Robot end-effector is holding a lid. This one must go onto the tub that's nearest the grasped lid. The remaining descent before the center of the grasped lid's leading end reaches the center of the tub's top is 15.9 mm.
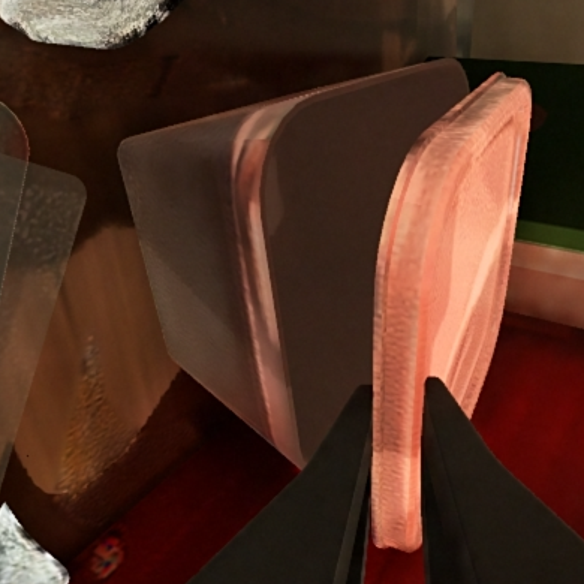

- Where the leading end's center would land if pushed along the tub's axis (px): (399, 278)
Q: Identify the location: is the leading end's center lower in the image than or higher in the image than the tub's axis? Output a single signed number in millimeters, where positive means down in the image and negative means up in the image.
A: +7
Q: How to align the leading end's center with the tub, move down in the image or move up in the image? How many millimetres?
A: Up, 7 mm
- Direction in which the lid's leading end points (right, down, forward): [-0.95, -0.19, 0.25]
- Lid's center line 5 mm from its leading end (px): (467, 294)
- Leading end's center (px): (449, 290)
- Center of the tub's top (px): (398, 253)
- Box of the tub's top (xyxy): [243, 48, 472, 512]
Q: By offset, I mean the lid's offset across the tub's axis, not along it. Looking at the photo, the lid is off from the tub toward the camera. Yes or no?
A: No
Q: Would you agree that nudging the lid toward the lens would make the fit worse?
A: No
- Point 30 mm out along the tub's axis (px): (499, 275)
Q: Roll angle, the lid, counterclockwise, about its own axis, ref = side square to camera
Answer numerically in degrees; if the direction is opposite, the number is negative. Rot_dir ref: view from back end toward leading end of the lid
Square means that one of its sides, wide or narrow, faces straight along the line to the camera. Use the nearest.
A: +33
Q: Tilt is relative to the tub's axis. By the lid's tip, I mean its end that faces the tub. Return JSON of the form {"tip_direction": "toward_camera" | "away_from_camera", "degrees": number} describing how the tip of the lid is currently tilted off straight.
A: {"tip_direction": "toward_camera", "degrees": 10}
